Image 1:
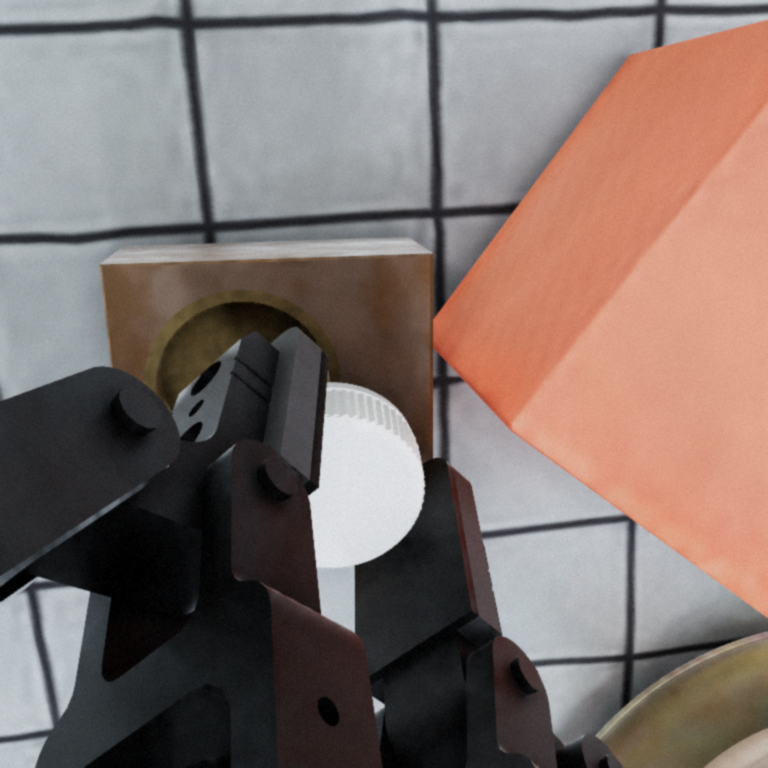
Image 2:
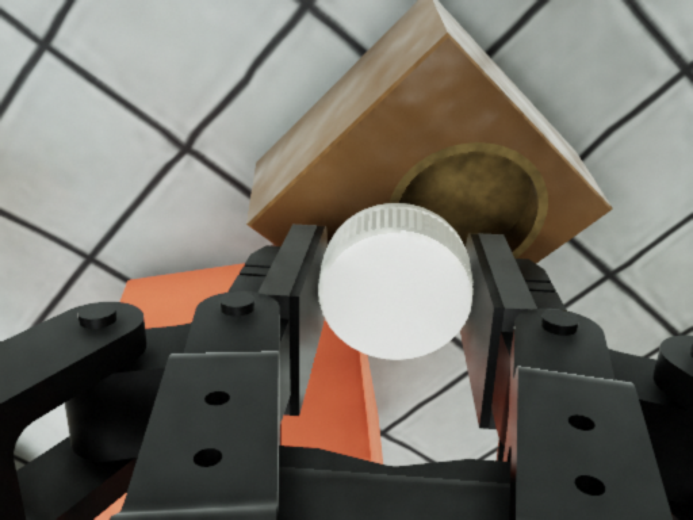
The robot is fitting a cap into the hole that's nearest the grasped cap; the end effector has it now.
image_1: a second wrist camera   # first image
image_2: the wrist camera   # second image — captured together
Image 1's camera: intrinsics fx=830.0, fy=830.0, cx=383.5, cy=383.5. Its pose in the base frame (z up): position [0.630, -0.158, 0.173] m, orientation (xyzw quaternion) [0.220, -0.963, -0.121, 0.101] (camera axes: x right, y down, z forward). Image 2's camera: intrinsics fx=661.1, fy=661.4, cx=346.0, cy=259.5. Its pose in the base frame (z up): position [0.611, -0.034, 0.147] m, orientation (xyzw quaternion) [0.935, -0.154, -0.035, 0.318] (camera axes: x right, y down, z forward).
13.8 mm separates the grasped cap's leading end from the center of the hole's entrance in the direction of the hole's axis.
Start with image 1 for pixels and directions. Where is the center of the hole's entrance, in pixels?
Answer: x=244, y=386

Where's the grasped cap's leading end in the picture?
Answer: x=330, y=457

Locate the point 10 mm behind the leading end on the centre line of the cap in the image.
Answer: x=333, y=491

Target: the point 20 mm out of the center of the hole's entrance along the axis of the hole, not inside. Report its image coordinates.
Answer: x=241, y=421

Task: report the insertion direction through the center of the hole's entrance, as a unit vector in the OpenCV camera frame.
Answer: [-0.14, -0.28, 0.95]

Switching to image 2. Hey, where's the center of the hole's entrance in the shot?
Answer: x=467, y=215

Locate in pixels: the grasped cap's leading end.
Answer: x=395, y=268

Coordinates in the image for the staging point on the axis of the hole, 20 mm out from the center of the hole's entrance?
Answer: x=485, y=272

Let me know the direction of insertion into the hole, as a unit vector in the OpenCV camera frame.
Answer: [-0.03, -0.60, 0.80]

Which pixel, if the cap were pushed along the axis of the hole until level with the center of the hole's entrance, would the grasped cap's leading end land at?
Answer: x=389, y=230

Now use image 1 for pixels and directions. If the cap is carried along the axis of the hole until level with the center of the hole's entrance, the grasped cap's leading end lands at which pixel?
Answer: x=324, y=430

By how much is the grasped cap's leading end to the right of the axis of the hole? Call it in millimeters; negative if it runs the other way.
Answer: 14

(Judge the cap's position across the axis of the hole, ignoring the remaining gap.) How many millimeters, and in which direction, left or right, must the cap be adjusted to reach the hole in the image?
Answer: 14 mm, left

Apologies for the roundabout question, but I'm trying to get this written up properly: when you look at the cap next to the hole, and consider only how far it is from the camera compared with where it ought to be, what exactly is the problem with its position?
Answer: It's too far from the camera

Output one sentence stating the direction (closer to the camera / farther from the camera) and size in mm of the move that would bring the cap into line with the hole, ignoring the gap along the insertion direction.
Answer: Move it 10 mm closer to the camera.

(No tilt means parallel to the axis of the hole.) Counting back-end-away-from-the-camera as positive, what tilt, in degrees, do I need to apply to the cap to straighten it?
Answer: -11 degrees

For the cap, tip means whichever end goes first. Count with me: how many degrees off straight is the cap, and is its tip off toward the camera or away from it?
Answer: 11 degrees, toward the camera.

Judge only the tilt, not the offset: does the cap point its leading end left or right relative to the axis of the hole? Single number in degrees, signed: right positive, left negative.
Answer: 3

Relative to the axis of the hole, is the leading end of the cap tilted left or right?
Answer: right
